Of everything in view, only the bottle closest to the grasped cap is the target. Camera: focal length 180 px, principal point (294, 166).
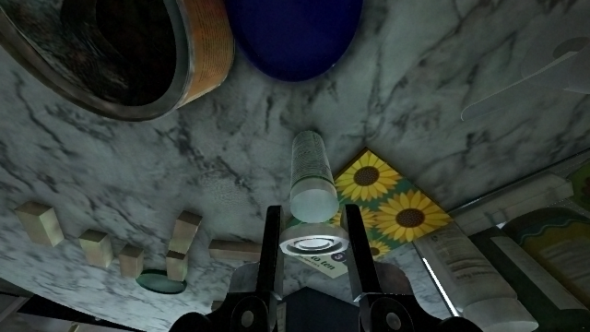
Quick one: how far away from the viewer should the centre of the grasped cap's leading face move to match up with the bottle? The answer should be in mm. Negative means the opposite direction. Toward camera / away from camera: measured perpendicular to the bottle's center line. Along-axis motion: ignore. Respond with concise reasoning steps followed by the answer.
Leading end at (313, 234), bottle at (314, 207)
Gap along the axis ≈ 19.8 mm
Pushed straight on, it lands at (310, 205)
Its miss has a component of 2.8 px toward the viewer
Scale that way ≈ 1.2 px/mm
Offset = 2.8 / 1.2 = 2.3 mm
Answer: 2.3

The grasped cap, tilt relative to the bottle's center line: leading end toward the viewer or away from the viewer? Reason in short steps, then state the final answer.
If it were straight, the grasped cap would be seen about 55° from end-on
It's seen about 72° from end-on
Its back end leans 72 - 55 = 17° away from the viewer, so its leading end points toward the viewer
Answer: toward

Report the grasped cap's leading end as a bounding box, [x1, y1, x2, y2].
[280, 222, 345, 244]

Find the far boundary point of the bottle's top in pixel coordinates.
(315, 223)

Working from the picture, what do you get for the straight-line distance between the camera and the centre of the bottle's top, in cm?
10.9 cm

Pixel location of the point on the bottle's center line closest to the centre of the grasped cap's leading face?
(317, 237)

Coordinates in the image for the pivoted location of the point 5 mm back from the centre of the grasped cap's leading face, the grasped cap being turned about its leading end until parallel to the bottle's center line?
(313, 244)
